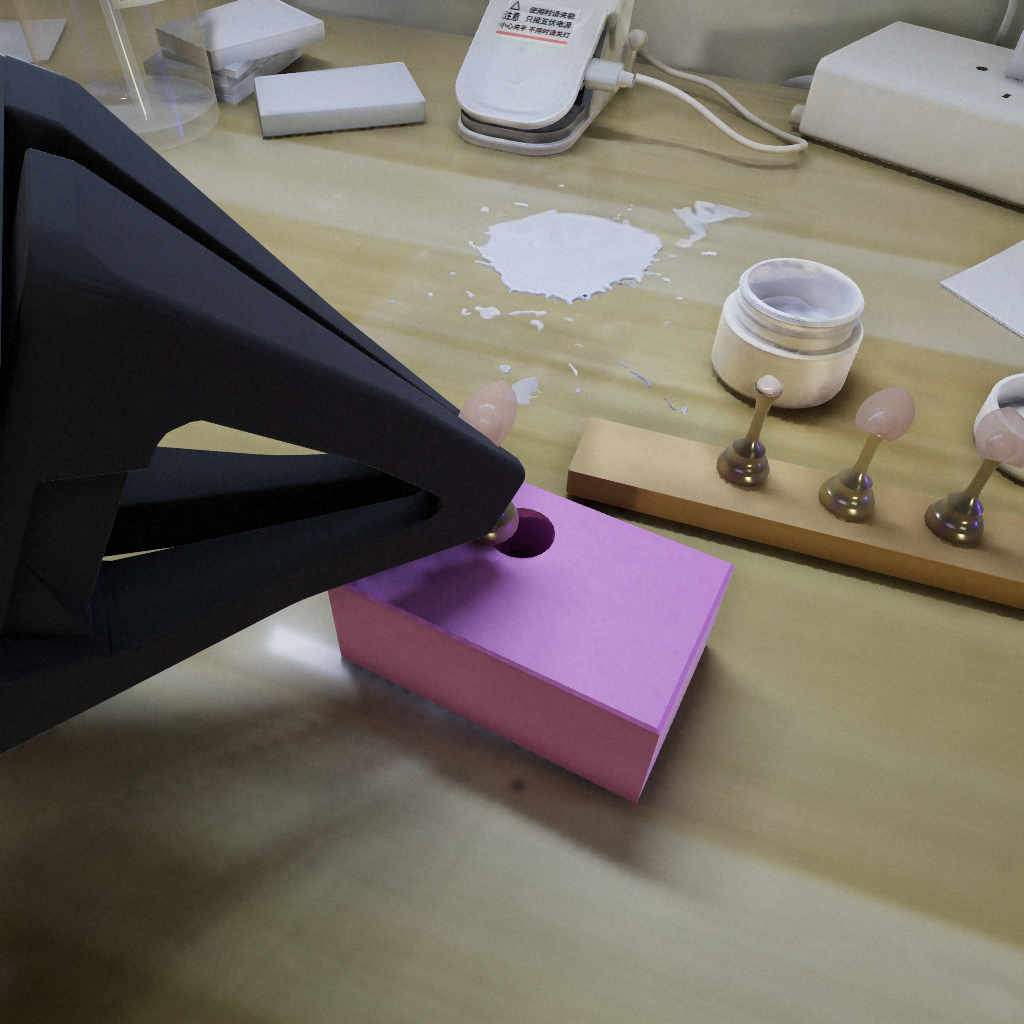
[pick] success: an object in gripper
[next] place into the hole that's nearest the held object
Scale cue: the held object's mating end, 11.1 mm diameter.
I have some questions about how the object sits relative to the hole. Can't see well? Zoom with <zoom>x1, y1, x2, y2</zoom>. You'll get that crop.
<zoom>390, 340, 620, 570</zoom>
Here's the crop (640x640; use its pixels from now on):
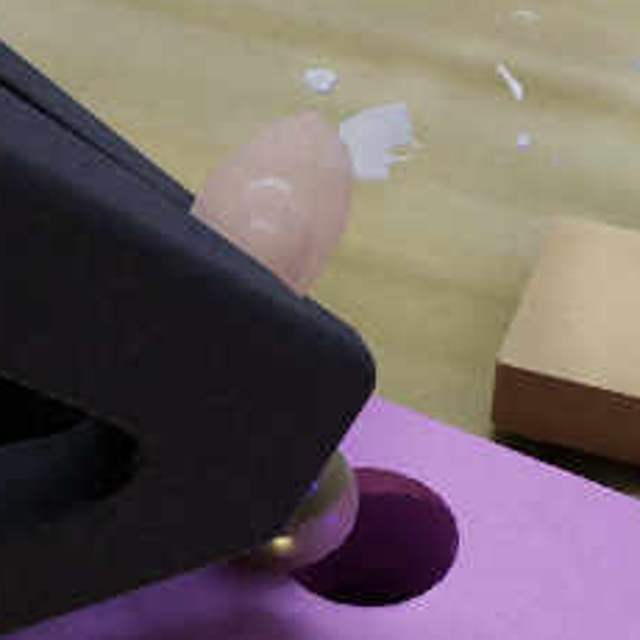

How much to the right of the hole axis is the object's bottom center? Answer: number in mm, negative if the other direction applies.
-6.2

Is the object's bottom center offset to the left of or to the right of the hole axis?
left

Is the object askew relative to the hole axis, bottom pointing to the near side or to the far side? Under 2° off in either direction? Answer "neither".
neither

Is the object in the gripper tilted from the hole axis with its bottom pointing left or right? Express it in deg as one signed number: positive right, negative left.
1

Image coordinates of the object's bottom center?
[268, 508]

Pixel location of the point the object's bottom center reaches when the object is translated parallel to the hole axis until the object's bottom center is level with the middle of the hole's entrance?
[268, 511]

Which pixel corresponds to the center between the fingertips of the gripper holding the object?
[283, 401]

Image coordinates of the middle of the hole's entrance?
[365, 535]

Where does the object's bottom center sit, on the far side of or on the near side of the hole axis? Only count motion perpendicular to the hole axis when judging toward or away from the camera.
far side

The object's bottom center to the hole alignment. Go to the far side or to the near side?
near side

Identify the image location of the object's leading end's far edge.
[272, 444]

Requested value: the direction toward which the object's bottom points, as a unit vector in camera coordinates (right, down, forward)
[-0.02, 0.68, 0.73]
